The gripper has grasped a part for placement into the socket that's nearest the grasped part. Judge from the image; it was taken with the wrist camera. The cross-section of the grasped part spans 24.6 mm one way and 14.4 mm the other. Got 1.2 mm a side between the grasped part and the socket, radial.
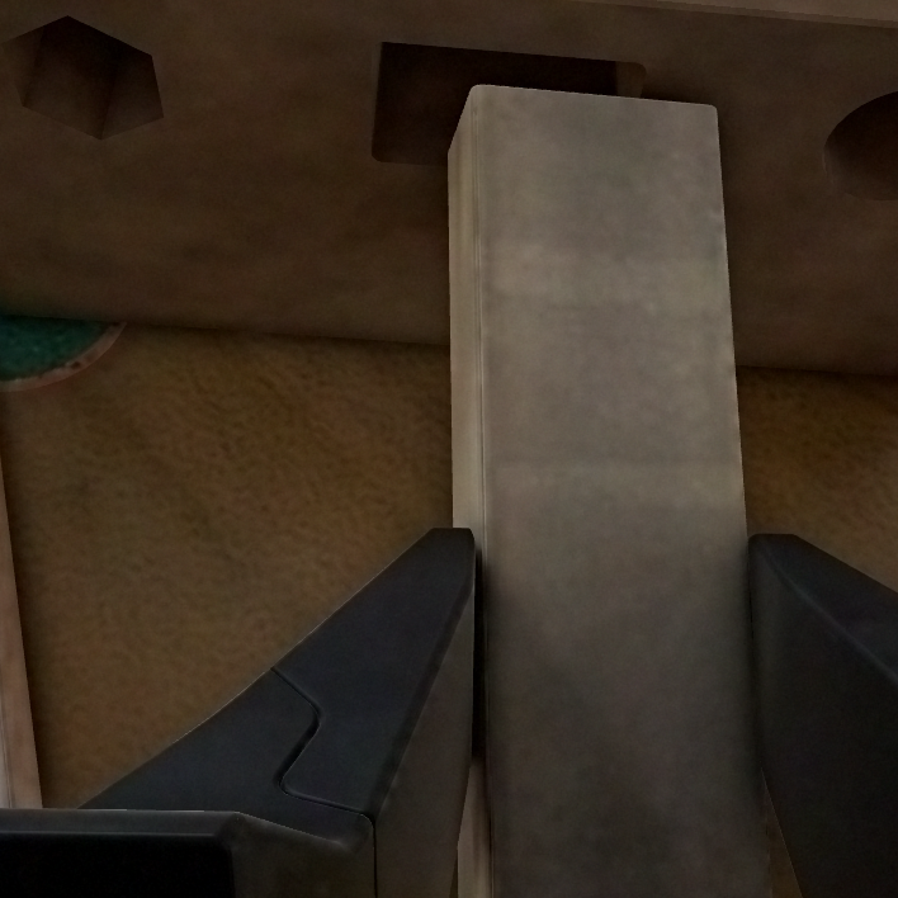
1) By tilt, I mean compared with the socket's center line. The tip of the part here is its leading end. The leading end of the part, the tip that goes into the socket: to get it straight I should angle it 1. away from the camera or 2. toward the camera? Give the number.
1

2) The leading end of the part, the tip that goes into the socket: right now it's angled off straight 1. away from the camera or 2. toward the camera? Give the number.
2

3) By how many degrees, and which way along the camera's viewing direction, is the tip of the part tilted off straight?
14.7° toward the camera

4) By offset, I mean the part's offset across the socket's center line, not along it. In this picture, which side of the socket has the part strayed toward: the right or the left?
It has strayed toward the right.

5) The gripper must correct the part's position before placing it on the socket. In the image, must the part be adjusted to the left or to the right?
To the left

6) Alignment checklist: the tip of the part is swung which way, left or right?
left

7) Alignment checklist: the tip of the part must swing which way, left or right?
right

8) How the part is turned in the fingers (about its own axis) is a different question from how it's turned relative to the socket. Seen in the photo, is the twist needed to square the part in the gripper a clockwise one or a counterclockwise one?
It's a counterclockwise twist.

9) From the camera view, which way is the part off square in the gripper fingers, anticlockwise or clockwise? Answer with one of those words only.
clockwise

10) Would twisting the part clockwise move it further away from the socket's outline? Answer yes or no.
Yes
